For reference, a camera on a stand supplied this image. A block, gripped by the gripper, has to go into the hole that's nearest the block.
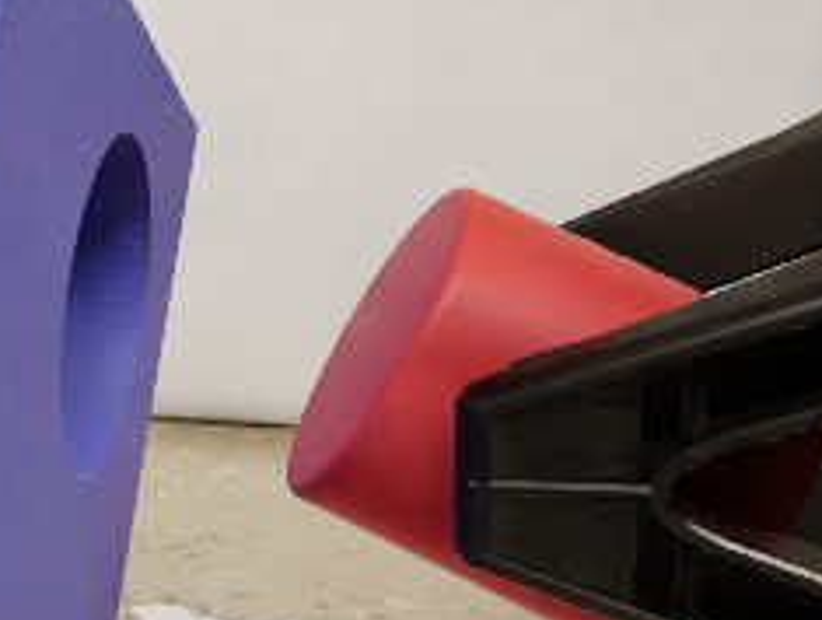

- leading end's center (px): (370, 339)
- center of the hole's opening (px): (108, 307)
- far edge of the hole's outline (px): (144, 311)
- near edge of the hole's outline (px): (65, 302)
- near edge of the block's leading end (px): (401, 361)
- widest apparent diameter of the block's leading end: 356 px
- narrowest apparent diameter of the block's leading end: 68 px
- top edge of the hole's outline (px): (131, 132)
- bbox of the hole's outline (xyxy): [60, 132, 150, 478]
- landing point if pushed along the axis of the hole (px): (107, 311)
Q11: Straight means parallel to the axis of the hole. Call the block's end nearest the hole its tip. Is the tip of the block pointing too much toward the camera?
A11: Yes
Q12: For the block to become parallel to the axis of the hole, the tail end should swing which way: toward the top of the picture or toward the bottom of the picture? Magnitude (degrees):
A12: 20 deg up
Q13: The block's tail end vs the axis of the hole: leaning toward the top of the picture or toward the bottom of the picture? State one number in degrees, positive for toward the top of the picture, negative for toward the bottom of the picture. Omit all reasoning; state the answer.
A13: -20
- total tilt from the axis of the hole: 25 deg
